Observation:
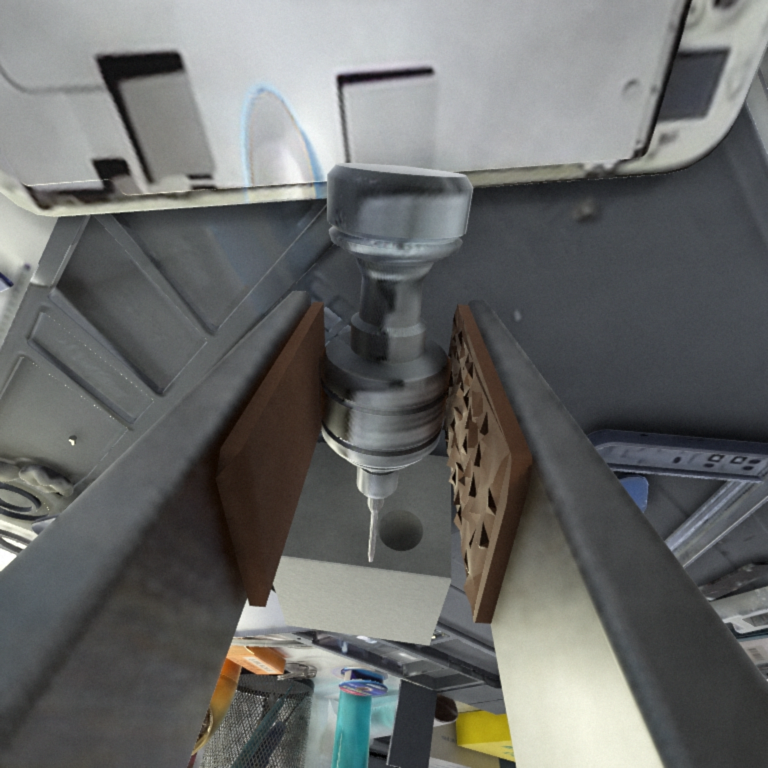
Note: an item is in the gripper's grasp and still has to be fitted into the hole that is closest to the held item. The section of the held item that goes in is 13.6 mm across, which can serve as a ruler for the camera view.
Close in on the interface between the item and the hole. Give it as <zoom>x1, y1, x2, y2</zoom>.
<zoom>180, 328, 620, 768</zoom>
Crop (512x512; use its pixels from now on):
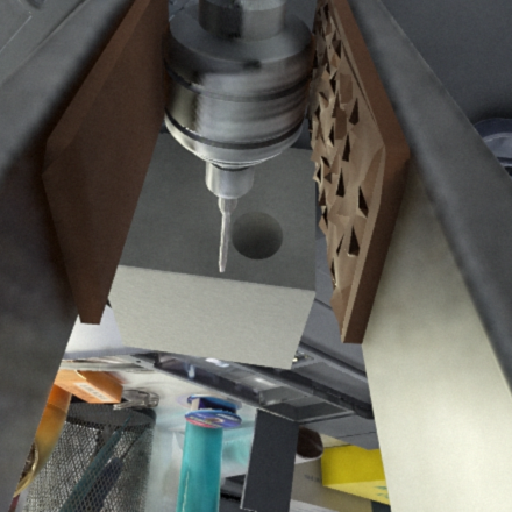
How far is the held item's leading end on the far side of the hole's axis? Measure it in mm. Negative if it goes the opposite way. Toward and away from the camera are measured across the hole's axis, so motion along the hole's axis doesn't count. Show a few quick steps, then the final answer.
Leading end at (222,271), hole at (256,234)
Gap along the axis ≈ 14.9 mm
Pushed straight in, it lands at (220,299)
Its miss has a component of 68.2 px toward the camera
Scale that way ≈ 3.73 px/mm
Offset = 68.2 / 3.73 = 18.3 mm
Answer: -18.3
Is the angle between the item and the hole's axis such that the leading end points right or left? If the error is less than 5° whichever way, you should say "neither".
neither
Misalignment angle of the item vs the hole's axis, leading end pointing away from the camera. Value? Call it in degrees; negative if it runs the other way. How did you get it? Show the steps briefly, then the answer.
If it were straight, the item would be seen about 25° from end-on
It's seen about 37° from end-on
Its back end leans 37 - 25 = 12° away from the camera, so its leading end points toward the camera
Answer: -12
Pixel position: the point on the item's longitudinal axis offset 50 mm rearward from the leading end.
(237,84)
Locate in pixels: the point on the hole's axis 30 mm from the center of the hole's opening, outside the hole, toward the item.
(265,168)
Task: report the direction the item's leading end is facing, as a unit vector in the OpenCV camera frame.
[-0.07, 0.86, 0.50]
